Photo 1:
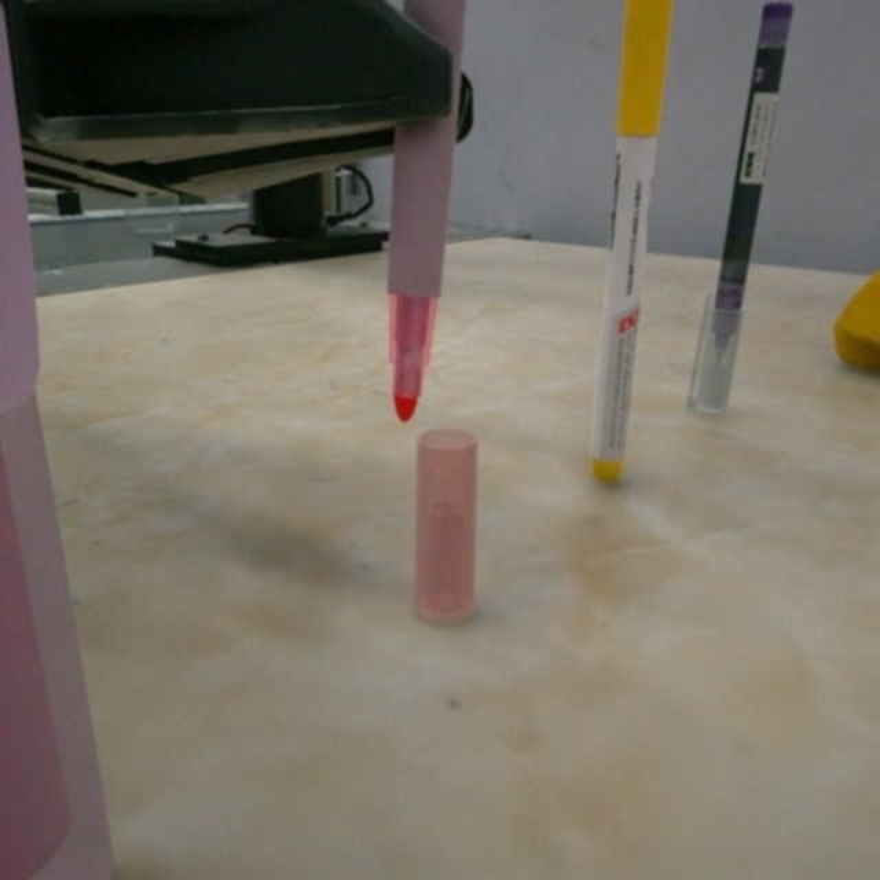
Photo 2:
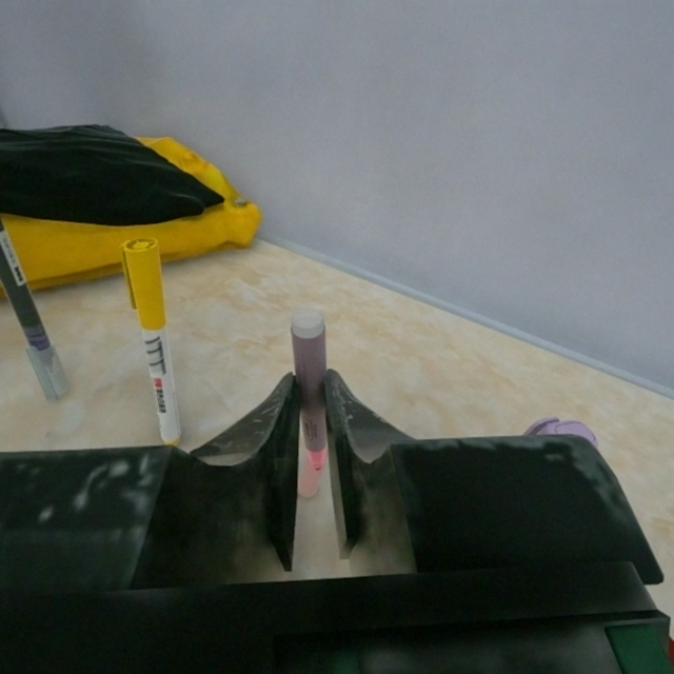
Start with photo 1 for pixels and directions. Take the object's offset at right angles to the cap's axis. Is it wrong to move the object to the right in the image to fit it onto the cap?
No
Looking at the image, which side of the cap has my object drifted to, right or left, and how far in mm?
Left, 9 mm
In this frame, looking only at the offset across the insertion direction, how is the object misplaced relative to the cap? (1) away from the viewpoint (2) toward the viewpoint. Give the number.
1
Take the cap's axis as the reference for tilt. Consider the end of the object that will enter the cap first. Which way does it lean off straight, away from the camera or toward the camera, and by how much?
Toward the camera, 12°
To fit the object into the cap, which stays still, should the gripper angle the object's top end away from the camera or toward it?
Angle the top end 12 degrees toward the camera.
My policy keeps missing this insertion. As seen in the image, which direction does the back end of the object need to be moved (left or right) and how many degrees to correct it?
Left, 4 degrees
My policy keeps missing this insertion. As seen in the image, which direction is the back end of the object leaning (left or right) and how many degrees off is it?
Right, 4 degrees
